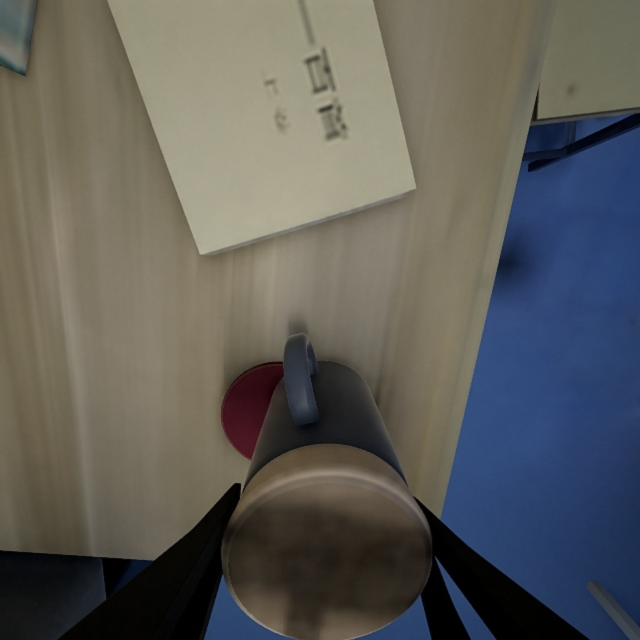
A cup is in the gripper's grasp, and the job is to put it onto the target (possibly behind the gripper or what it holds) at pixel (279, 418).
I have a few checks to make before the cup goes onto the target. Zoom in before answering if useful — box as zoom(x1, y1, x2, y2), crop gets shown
zoom(130, 300, 450, 620)
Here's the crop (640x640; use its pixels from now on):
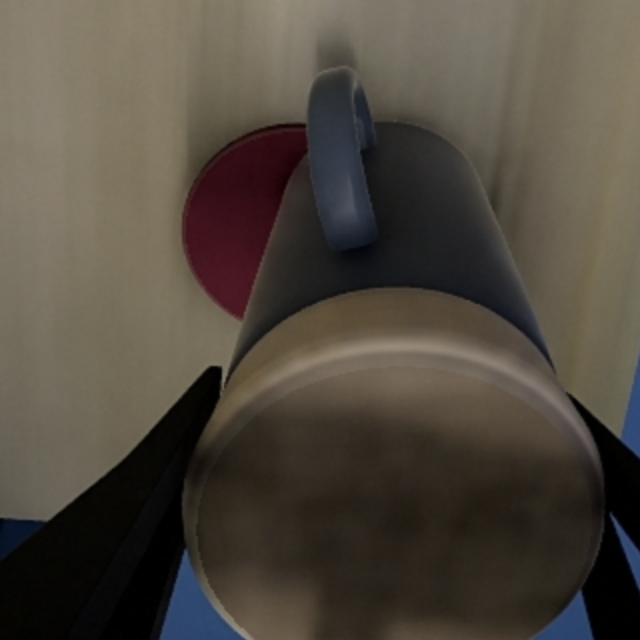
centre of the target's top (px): [298, 237]
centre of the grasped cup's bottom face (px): [384, 217]
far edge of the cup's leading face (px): [372, 307]
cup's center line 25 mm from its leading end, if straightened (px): [385, 257]
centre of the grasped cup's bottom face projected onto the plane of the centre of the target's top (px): [384, 214]
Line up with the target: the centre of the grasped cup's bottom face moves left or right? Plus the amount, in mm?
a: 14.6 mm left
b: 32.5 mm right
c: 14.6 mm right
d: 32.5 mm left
d
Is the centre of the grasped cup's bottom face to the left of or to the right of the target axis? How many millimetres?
right, 32.5 mm
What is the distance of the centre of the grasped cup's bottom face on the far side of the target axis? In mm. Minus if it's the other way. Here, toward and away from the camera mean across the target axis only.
-13.4
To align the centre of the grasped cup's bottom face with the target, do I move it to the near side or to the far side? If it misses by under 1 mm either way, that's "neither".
far side
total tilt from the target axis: 0.1 deg
